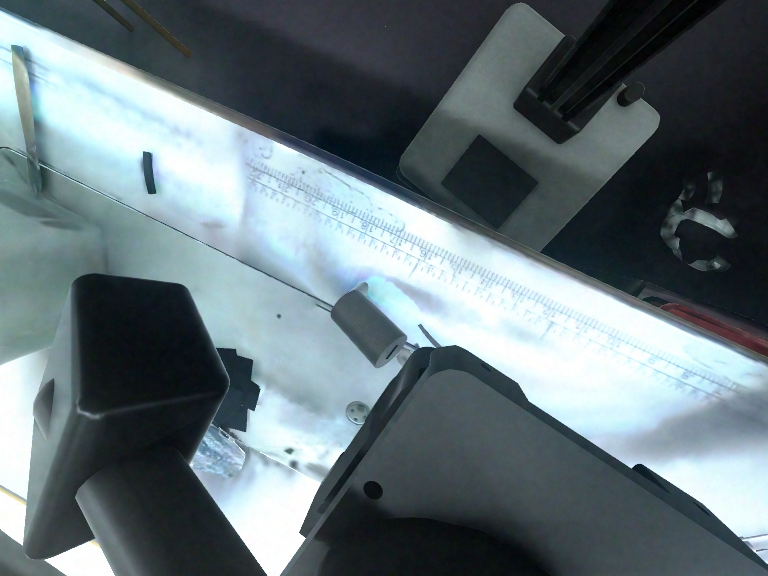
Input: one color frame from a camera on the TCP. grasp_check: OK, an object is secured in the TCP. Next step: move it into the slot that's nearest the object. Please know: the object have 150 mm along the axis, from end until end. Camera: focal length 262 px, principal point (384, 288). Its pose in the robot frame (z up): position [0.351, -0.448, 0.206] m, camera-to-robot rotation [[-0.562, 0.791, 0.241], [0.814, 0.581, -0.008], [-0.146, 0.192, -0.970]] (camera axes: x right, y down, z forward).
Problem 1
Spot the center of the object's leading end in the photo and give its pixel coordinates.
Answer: (399, 352)
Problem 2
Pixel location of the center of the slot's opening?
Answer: (391, 352)
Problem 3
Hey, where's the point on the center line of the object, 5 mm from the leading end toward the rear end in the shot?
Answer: (405, 357)
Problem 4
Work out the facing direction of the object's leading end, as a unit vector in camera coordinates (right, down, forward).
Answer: [-0.66, -0.54, 0.52]
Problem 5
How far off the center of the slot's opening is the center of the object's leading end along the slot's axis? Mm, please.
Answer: 3.8 mm
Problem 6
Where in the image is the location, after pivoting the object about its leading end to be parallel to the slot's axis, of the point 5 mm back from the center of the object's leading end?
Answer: (405, 357)
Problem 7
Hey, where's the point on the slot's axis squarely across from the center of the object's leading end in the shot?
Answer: (395, 356)
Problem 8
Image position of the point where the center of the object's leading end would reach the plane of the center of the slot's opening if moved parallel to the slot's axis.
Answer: (395, 348)
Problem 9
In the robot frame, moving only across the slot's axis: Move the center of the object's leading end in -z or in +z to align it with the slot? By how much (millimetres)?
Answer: +z, 1.1 mm
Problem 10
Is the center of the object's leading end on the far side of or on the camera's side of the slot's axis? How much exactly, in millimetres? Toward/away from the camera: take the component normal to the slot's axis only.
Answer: Can't tell exactly from this view: probably between 8.0 mm to the camera's side and 3.0 mm to the far side. I'd look again from closer, or from another side.
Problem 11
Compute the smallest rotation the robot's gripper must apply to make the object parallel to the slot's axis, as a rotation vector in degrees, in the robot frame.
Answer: [-5, 2, -3]
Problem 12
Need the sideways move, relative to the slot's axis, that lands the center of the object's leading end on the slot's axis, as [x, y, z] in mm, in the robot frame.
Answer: [3.4, -0.5, 1.1]
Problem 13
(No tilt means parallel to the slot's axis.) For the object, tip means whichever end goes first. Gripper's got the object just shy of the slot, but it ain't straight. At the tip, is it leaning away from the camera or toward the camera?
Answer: Away
